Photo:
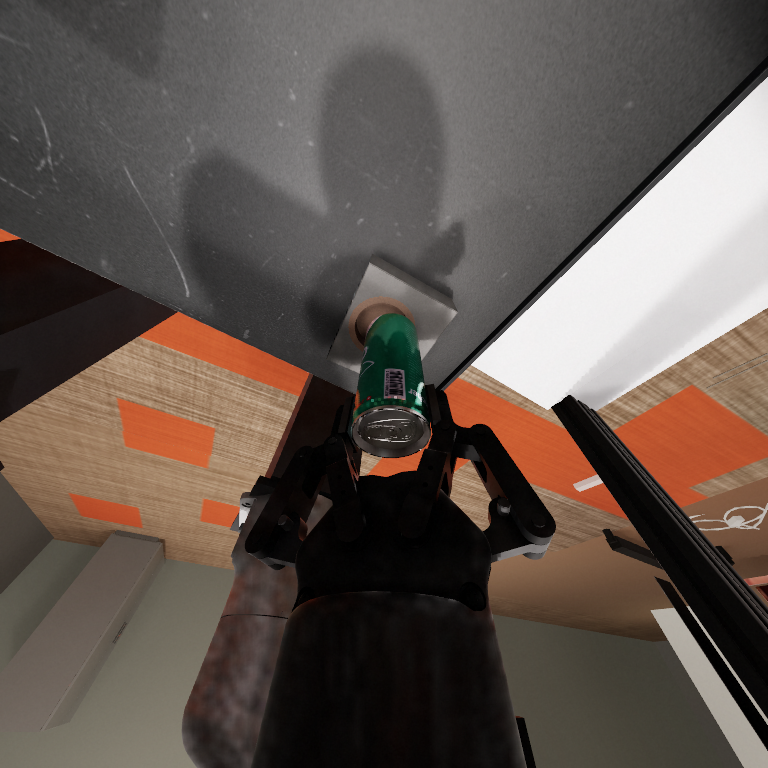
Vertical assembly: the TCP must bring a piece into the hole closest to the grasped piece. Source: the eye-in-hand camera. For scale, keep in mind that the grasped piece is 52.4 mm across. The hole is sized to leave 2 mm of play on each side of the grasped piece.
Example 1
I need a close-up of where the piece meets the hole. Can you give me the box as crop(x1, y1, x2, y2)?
crop(280, 240, 480, 440)
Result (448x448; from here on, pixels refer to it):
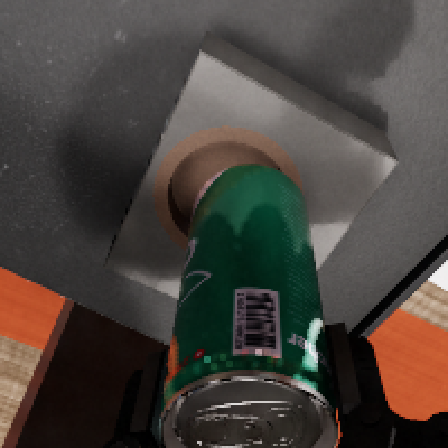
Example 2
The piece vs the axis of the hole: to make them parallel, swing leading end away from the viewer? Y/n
Yes
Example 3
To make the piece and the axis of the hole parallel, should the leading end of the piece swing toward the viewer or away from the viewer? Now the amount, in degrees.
2 degrees away
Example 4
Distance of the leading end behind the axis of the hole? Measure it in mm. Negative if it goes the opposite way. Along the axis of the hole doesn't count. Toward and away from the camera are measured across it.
3
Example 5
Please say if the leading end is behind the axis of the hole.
Yes
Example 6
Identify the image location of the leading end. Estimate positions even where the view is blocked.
(250, 209)
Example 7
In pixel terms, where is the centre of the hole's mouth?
(228, 200)
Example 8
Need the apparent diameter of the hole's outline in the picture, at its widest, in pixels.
122
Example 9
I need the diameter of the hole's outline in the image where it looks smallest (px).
110
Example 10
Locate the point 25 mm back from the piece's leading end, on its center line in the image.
(249, 238)
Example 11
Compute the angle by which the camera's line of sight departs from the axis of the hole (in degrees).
27
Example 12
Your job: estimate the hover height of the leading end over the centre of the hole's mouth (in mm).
2
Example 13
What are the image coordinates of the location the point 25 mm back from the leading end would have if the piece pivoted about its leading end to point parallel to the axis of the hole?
(249, 237)
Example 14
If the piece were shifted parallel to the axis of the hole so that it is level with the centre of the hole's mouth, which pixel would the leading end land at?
(250, 207)
